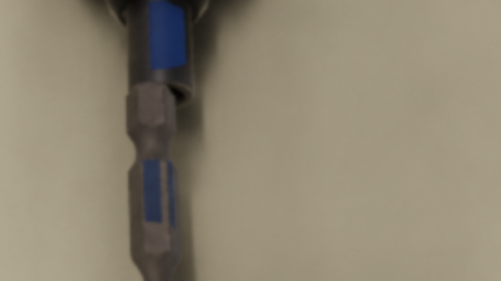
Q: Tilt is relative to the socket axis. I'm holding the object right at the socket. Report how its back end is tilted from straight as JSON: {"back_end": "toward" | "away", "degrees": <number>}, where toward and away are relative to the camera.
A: {"back_end": "toward", "degrees": 2}
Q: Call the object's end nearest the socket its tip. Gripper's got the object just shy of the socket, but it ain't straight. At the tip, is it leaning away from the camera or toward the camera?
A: Away
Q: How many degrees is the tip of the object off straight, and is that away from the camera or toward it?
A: 2°, away from the camera
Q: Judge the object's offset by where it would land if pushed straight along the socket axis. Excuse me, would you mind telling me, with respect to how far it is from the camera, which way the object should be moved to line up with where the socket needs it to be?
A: Farther from the camera
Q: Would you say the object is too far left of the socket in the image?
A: Yes
